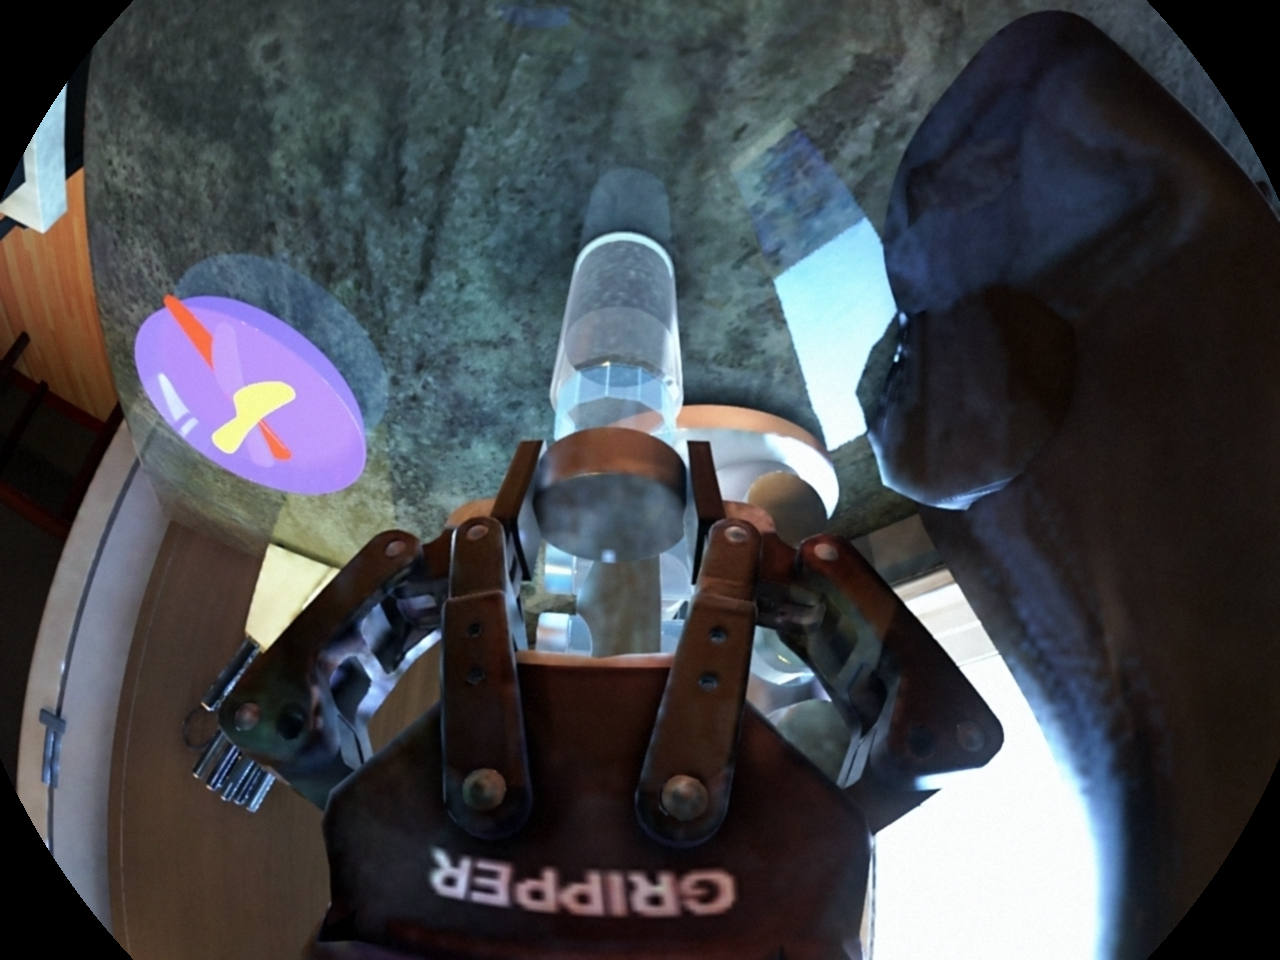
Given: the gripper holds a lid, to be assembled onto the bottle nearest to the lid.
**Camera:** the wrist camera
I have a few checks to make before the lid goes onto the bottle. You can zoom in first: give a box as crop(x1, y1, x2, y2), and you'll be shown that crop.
crop(470, 350, 710, 590)
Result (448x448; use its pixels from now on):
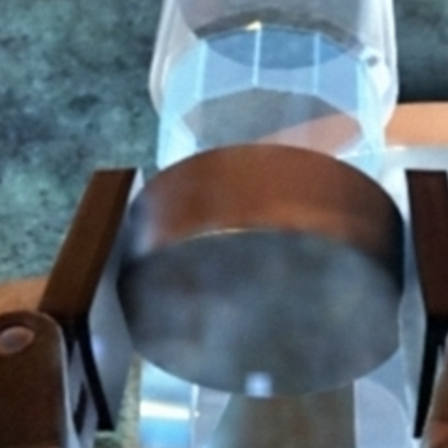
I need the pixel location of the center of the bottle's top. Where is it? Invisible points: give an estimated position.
(269, 159)
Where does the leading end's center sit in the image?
(265, 240)
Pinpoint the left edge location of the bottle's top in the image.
(156, 153)
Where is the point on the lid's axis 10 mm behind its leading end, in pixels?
(262, 294)
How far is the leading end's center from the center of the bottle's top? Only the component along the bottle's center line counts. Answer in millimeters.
15.3 mm
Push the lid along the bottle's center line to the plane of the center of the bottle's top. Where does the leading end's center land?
(269, 160)
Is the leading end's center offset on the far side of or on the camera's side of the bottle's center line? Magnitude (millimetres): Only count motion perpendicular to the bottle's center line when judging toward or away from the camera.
0.4 mm to the far side
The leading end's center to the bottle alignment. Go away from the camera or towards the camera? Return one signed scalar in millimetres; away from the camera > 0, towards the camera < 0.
-0.4
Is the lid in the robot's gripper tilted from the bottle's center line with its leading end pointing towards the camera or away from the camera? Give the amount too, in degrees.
6° away
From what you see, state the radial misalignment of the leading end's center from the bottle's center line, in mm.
0.4
